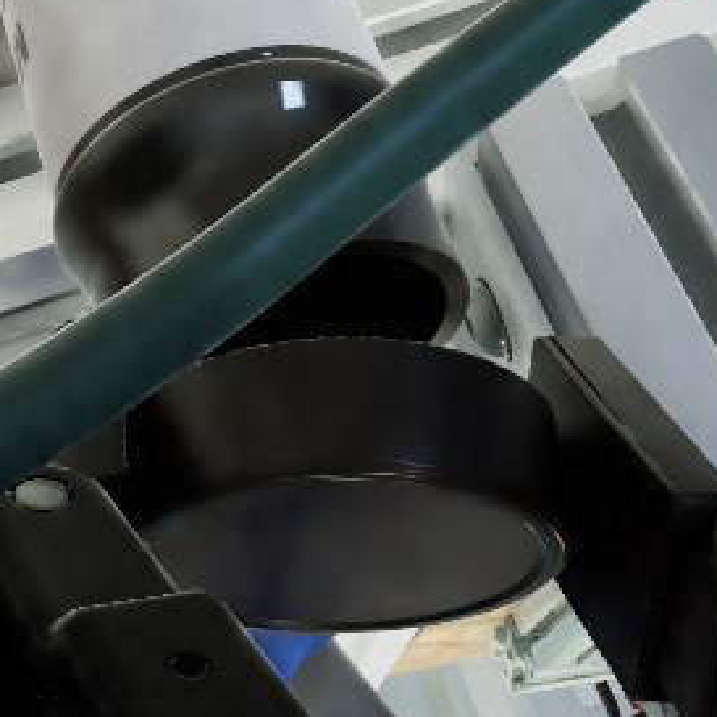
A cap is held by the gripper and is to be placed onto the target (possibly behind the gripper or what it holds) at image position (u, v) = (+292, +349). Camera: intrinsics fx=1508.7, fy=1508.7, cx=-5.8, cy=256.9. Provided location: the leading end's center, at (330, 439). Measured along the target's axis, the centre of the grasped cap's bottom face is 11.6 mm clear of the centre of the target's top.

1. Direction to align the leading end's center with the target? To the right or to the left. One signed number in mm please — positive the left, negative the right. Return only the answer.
0.4
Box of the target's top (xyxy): [116, 240, 470, 439]
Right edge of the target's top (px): (472, 287)
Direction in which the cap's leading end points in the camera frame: [0.06, -0.85, 0.53]
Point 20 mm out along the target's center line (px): (352, 512)
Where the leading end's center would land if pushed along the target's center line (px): (296, 346)
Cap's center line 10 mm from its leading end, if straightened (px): (362, 524)
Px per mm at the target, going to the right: 9.2
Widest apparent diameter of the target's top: 367 px
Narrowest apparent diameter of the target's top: 168 px
